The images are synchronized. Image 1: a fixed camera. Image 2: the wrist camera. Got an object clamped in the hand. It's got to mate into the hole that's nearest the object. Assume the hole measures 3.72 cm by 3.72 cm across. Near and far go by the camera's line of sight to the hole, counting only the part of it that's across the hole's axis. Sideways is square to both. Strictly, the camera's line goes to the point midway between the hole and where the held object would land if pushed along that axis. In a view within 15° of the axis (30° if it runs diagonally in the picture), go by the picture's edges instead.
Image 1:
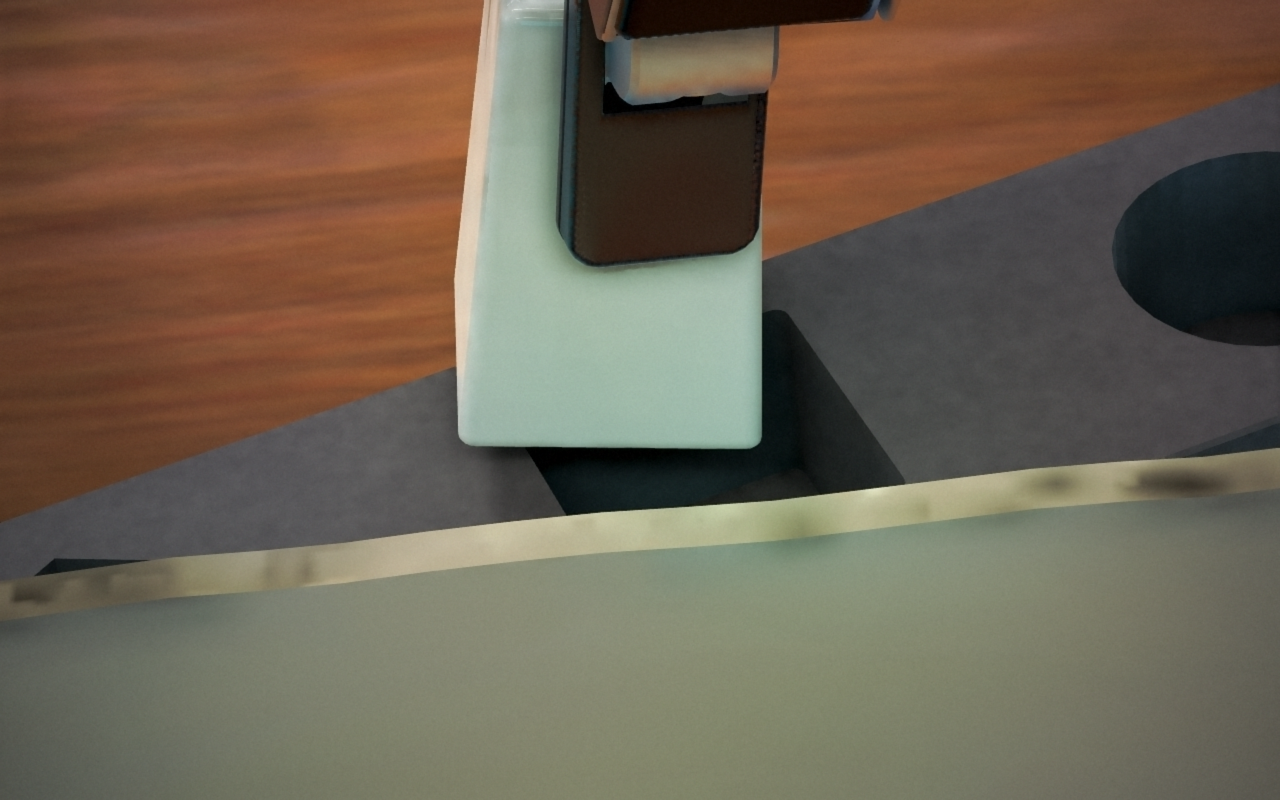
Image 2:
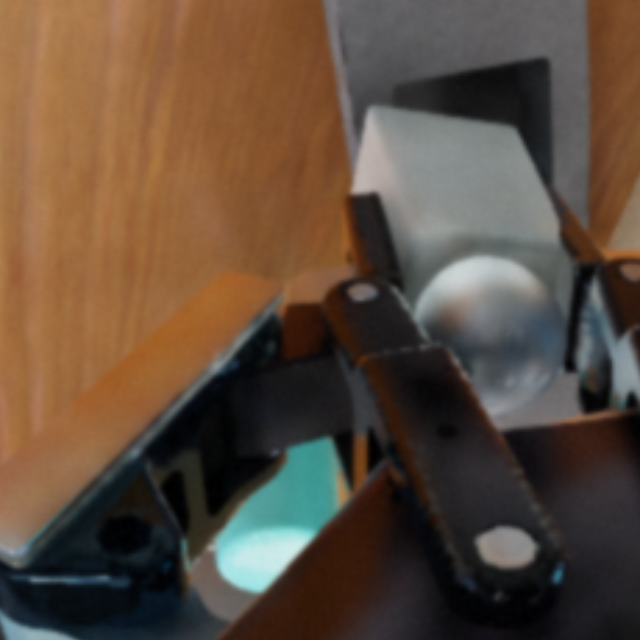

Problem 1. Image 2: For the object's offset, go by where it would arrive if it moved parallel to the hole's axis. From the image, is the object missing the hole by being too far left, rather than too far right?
Yes
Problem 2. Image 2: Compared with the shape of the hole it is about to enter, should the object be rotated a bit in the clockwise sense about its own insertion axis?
No
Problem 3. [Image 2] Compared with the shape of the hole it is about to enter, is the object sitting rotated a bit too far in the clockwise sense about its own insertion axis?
Yes
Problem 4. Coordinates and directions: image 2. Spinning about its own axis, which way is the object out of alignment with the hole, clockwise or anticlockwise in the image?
It's out clockwise.
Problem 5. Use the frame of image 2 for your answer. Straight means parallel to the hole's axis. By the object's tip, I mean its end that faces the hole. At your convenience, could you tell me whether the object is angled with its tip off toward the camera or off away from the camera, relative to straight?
Away
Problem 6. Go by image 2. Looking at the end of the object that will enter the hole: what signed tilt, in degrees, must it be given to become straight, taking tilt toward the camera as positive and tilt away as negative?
10°
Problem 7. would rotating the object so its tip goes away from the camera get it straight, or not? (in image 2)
no
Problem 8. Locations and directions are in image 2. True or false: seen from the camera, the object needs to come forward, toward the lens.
True
